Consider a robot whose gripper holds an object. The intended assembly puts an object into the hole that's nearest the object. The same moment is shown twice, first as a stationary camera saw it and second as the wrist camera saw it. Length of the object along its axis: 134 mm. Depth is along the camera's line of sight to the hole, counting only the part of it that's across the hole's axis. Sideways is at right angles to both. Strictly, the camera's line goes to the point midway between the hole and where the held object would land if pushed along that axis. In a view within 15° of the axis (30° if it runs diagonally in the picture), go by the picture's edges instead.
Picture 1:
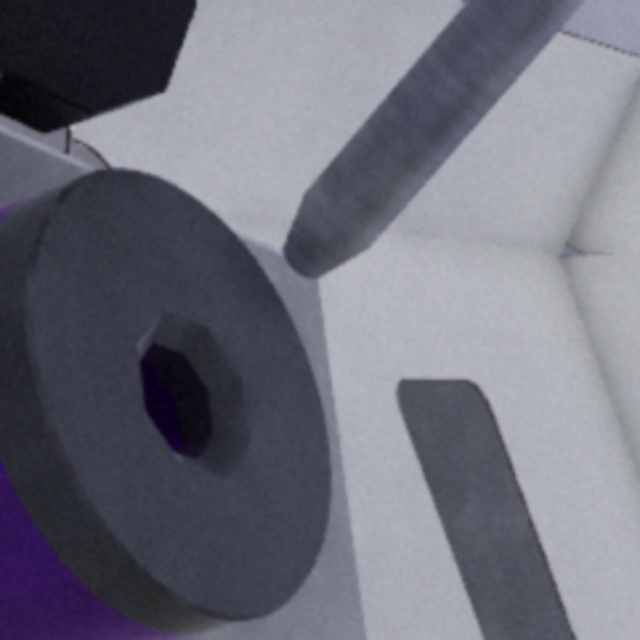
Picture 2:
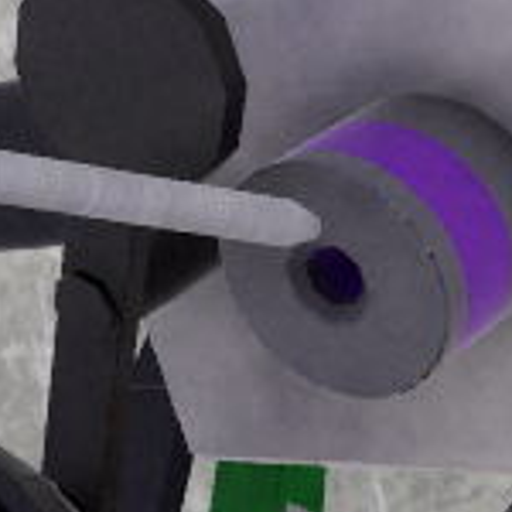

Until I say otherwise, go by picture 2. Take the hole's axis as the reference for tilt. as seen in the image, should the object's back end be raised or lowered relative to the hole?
it should be lowered.
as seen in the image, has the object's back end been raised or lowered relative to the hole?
it's been raised.
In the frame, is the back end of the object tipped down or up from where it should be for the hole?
up
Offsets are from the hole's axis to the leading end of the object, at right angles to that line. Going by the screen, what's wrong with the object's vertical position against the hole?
It's high
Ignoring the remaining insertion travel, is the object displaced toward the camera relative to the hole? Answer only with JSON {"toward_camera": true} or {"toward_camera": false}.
{"toward_camera": true}
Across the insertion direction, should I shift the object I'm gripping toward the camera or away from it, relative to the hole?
I should shift it away from the camera.
